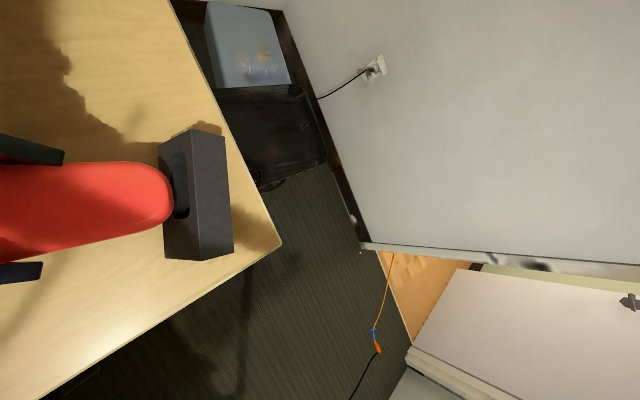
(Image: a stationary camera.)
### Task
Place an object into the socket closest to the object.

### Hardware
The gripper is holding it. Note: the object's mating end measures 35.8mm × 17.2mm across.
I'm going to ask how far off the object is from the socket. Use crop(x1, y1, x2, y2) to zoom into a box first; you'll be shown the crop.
crop(0, 80, 250, 330)
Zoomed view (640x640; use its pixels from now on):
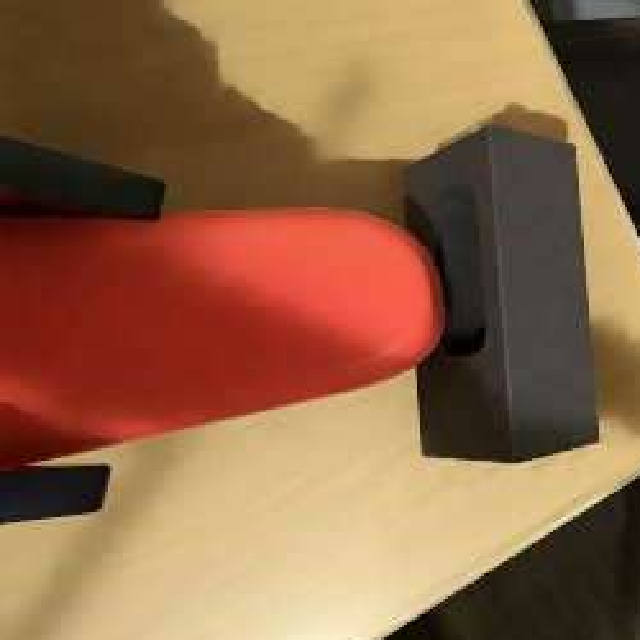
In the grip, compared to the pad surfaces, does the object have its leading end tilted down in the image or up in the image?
Up
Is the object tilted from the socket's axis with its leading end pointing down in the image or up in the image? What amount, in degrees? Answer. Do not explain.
Up, 10 degrees
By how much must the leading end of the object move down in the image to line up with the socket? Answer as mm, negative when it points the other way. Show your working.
Leading end at (437, 288), socket at (457, 270)
Gap along the axis ≈ 4.6 mm
Pushed straight in, it lands at (461, 288)
Its miss has a component of 18.2 px down in the image
Scale that way ≈ 4.51 px/mm
Offset = 18.2 / 4.51 = 4.0 mm
Final answer: -4.0
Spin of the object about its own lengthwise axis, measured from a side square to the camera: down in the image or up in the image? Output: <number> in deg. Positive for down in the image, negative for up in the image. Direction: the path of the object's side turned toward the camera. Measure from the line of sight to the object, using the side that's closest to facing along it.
-9
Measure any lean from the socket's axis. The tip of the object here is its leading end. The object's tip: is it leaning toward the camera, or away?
toward
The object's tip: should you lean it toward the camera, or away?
away
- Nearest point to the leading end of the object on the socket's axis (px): (434, 269)
